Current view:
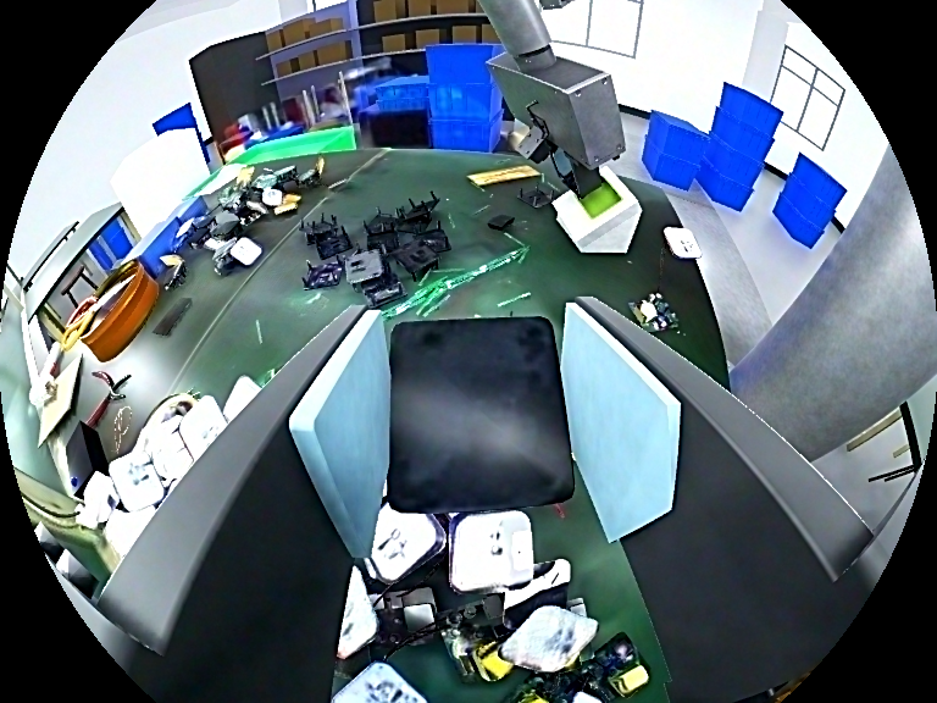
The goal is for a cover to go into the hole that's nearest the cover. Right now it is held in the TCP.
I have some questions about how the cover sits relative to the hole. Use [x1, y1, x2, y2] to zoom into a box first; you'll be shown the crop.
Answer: [530, 130, 660, 260]
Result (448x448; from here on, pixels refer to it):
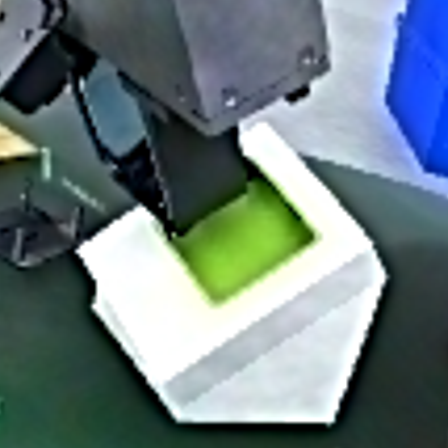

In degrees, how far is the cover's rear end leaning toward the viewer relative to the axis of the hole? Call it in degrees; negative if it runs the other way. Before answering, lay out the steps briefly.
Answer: If it were straight, the cover would be seen about 46° from end-on
It's seen about 42° from end-on
Its rear end leans 46 - 42 = 4° toward the viewer, so its leading end points away from the viewer
Answer: +4

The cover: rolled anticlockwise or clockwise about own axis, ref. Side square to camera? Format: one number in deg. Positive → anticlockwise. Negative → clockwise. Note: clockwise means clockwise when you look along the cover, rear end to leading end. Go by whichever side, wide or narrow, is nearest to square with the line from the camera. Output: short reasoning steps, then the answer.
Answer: Across its leading end, its midline runs from (144, 208) to (218, 135)
Square to the camera, that would run from (140, 204) to (222, 139)
So it's rolled about 8° anticlockwise
Answer: +8

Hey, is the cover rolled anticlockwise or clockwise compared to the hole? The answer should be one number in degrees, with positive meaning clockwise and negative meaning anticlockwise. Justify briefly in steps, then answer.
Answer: Across its leading end, its midline runs from (144, 208) to (218, 135)
Matched to the hole, that would run from (140, 203) to (223, 139)
So it's rolled about 9° anticlockwise
Answer: -9

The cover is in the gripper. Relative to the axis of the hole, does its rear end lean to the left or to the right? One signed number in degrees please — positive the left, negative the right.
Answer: +4

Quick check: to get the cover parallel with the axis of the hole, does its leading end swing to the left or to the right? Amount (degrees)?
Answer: 4 degrees left

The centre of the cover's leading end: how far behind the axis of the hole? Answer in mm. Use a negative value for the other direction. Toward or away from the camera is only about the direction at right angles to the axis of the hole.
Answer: +26.9

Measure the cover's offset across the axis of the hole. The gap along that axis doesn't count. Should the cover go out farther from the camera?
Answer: No

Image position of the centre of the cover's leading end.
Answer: (181, 171)

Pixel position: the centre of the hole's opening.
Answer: (233, 229)

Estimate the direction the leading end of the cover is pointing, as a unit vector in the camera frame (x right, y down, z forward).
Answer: [0.69, 0.12, 0.72]

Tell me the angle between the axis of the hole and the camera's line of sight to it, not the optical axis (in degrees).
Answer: 42

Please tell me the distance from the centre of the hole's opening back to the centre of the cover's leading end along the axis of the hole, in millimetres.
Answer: 10.7

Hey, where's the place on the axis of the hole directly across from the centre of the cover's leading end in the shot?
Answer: (222, 211)

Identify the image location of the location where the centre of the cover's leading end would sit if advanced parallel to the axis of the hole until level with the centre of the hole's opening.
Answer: (193, 189)
